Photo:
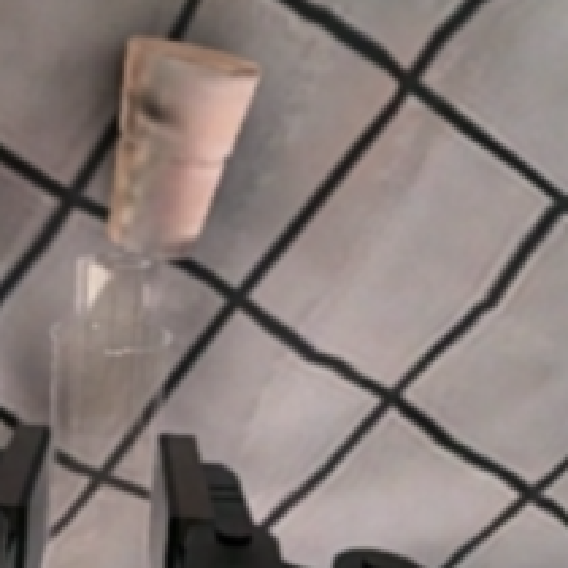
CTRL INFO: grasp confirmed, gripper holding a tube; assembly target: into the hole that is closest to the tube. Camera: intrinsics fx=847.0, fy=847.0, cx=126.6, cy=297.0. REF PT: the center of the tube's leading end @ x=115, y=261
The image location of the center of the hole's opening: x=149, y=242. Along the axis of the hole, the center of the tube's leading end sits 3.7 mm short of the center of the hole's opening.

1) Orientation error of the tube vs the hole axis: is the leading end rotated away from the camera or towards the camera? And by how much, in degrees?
Away, 11°
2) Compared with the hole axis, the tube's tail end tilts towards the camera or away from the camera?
Towards
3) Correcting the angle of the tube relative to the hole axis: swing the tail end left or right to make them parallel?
Left
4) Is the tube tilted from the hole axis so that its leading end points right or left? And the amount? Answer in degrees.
Left, 9°
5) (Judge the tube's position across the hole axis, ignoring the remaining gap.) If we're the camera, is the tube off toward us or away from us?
toward us
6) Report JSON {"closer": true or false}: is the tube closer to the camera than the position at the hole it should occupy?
{"closer": true}
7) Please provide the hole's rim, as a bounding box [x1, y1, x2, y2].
[111, 227, 187, 258]
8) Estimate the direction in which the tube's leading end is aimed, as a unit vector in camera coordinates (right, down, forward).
[0.06, -0.98, -0.21]
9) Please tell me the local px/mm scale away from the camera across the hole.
1.9
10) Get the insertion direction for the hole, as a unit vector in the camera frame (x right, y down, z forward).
[0.21, -0.90, -0.39]
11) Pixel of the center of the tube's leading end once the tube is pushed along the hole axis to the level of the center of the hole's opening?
x=120, y=241
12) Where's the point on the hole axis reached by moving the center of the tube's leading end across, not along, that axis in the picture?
x=145, y=262
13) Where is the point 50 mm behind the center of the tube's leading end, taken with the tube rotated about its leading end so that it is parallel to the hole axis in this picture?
x=62, y=499
